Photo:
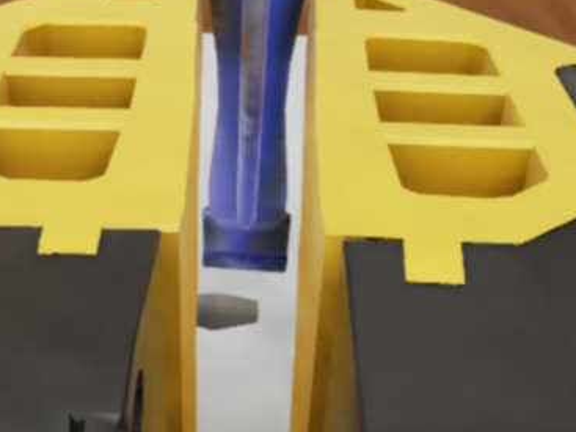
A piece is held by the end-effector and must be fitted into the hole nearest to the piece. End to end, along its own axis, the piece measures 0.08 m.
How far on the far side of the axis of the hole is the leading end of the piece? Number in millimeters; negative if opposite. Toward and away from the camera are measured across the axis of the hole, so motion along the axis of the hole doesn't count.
-3

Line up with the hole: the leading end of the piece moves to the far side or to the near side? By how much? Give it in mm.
3 mm to the far side

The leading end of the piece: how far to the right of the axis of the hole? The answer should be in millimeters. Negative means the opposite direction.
4

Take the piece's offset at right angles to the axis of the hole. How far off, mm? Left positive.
-4 mm

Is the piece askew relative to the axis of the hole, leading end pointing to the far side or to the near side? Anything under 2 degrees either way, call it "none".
far side

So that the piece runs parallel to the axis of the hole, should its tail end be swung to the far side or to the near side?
far side

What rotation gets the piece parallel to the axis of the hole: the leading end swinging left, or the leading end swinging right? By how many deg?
1 degree right

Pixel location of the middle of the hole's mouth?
(214, 311)

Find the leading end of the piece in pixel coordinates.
(244, 260)

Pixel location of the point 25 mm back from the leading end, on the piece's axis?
(248, 174)

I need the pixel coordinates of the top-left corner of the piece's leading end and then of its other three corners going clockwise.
(203, 247), (287, 253), (286, 274), (202, 267)

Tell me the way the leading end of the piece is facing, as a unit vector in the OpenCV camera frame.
[0.00, 0.53, 0.85]

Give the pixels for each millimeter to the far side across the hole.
6.0

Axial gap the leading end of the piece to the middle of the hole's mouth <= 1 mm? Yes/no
no

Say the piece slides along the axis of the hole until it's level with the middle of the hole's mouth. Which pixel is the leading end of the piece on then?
(244, 328)

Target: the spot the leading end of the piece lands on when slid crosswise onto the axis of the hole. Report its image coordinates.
(213, 243)
